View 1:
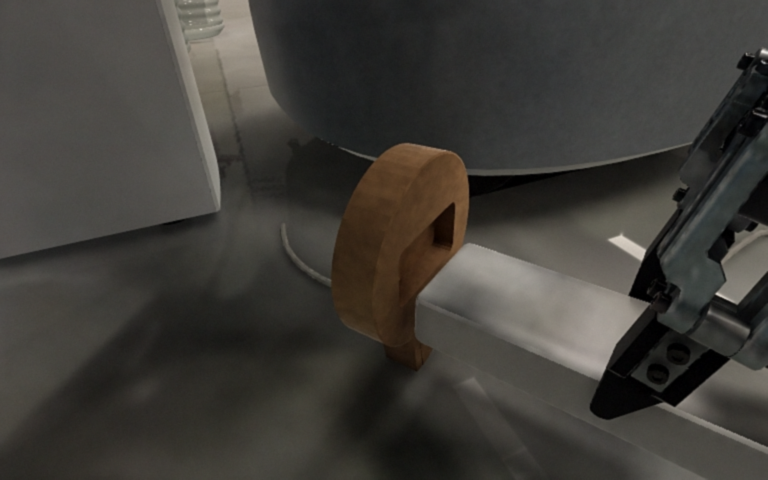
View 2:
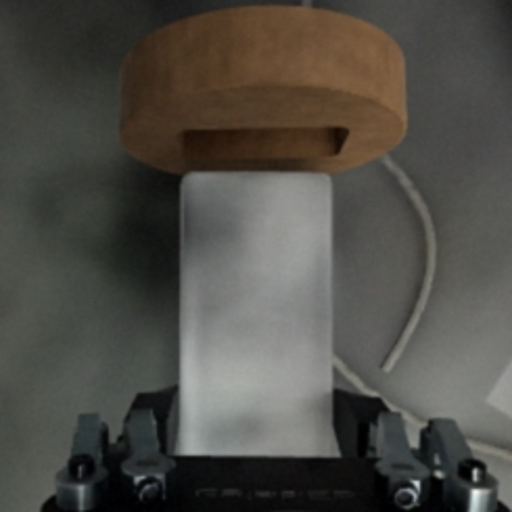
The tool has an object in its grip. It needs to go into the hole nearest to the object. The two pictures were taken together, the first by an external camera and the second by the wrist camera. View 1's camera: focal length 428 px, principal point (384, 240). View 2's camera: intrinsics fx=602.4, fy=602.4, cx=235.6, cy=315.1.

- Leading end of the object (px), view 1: (439, 287)
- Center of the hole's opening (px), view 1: (429, 251)
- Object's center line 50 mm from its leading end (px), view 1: (537, 326)
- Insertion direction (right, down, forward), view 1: [-0.84, -0.28, 0.46]
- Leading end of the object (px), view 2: (256, 179)
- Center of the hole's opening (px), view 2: (262, 144)
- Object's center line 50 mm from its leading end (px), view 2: (255, 309)
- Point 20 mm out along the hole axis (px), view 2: (263, 200)
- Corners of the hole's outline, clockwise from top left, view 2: (174, 130), (352, 125), (337, 156), (184, 160)
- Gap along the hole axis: 7.5 mm
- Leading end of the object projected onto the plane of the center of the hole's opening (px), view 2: (255, 160)
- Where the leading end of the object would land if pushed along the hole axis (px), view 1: (426, 282)
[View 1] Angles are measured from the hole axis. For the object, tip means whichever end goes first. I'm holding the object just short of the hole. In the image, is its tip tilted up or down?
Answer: Up
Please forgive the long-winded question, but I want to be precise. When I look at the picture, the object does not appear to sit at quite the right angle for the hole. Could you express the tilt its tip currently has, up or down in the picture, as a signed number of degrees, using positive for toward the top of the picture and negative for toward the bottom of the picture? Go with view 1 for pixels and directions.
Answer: +2°
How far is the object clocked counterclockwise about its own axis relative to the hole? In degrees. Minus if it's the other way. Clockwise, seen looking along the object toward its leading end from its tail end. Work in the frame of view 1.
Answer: -1
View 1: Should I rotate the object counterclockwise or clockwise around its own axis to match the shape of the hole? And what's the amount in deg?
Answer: Counterclockwise, 1°
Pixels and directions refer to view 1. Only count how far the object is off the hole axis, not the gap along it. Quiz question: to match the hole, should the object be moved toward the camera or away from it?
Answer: Toward it
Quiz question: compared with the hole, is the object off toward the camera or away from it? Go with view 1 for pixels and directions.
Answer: Away from it
